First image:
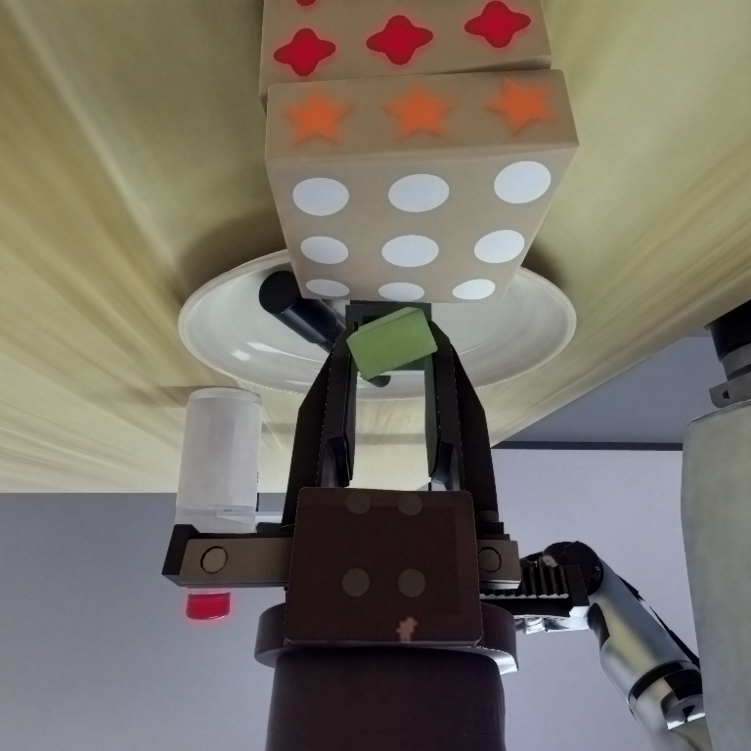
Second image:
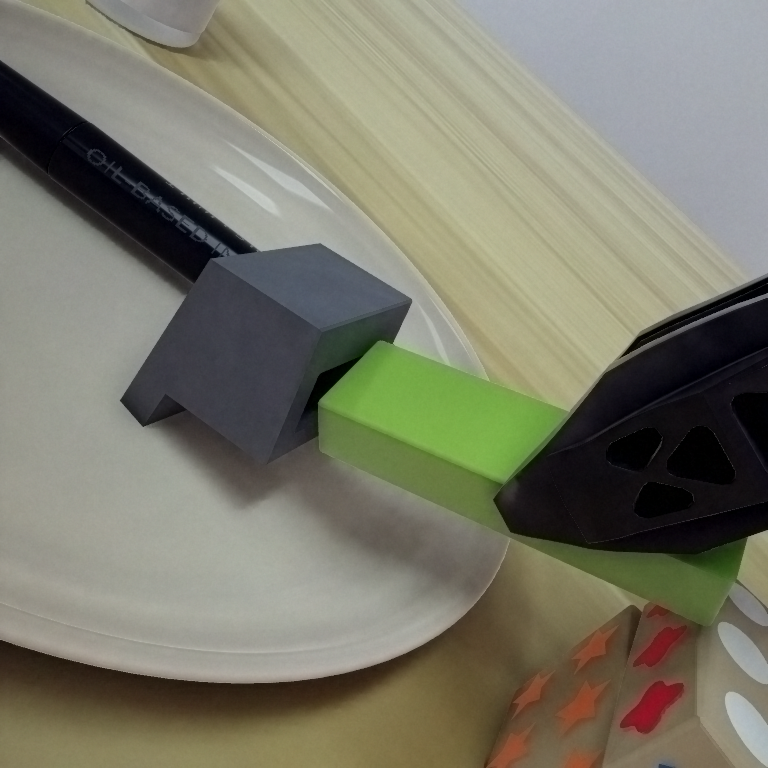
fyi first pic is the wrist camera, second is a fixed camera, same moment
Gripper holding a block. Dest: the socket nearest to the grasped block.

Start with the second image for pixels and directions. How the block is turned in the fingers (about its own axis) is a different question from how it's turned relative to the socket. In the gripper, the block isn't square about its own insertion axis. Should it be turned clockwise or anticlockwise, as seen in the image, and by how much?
clockwise, 22°
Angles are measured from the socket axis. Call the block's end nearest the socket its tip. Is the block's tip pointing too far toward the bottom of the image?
Yes
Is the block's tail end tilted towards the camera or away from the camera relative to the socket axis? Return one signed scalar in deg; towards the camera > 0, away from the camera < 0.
6
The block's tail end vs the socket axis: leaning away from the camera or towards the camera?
Towards
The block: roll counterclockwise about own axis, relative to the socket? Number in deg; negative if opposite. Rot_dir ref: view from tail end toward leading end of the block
22
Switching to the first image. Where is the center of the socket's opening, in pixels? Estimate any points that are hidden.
(389, 330)
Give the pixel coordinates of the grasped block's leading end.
(388, 330)
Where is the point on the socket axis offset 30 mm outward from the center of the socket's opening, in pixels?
(390, 318)
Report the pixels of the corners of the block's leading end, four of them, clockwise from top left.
(358, 327), (408, 306), (419, 334), (369, 355)
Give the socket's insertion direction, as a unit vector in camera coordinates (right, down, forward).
[0.03, 0.07, 1.00]
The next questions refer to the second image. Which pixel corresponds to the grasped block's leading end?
(348, 393)
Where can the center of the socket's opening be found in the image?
(338, 389)
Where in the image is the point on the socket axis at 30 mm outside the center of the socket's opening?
(467, 475)
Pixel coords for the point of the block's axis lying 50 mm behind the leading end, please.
(598, 497)
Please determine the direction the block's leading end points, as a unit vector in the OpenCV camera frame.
[-0.86, -0.35, 0.36]
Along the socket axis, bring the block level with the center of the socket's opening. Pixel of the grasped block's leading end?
(340, 387)
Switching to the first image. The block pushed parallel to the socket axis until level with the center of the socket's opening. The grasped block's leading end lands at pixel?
(388, 331)
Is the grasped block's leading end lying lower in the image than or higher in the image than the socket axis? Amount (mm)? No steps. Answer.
Lower, 0.3 mm
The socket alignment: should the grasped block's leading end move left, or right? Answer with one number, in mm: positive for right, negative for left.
0.4
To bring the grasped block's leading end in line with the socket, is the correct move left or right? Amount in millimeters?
Right, 0.4 mm
